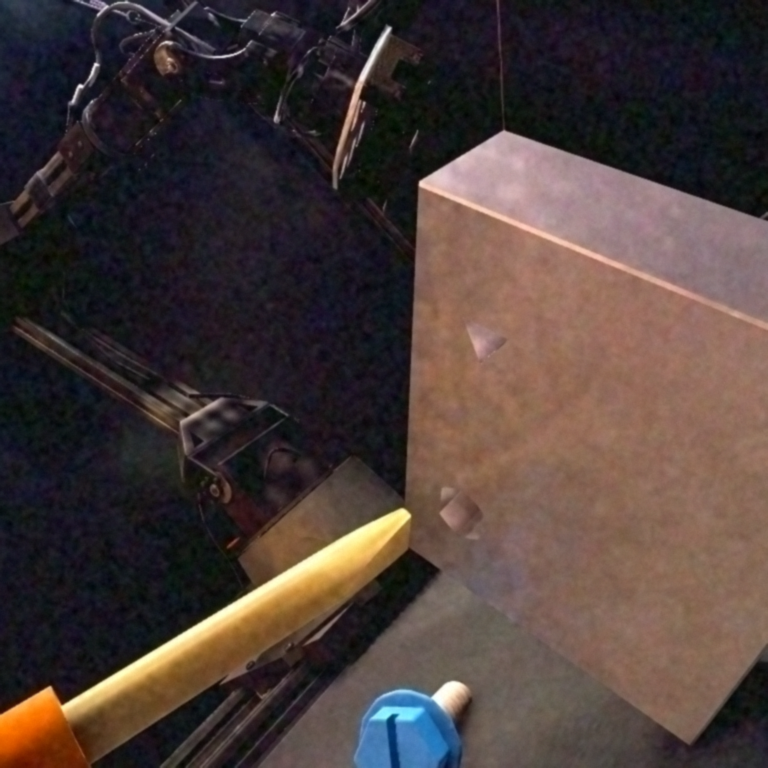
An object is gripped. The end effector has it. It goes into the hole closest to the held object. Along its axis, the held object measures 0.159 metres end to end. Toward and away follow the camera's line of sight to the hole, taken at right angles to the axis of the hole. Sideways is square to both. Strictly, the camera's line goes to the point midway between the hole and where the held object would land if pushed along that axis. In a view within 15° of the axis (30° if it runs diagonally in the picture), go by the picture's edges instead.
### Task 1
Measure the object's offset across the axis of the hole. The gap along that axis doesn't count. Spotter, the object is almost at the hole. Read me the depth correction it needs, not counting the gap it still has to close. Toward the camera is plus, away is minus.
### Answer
+3.8 mm
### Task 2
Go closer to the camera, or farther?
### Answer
Closer.
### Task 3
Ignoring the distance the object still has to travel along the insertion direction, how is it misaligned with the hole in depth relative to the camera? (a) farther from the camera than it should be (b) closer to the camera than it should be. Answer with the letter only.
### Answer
a
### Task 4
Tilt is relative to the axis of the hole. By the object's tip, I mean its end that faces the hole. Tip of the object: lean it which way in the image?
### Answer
Left
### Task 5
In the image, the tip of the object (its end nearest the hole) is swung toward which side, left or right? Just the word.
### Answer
right
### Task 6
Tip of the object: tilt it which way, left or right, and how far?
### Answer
12° to the left
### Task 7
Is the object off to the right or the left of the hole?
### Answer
It's off to the left.
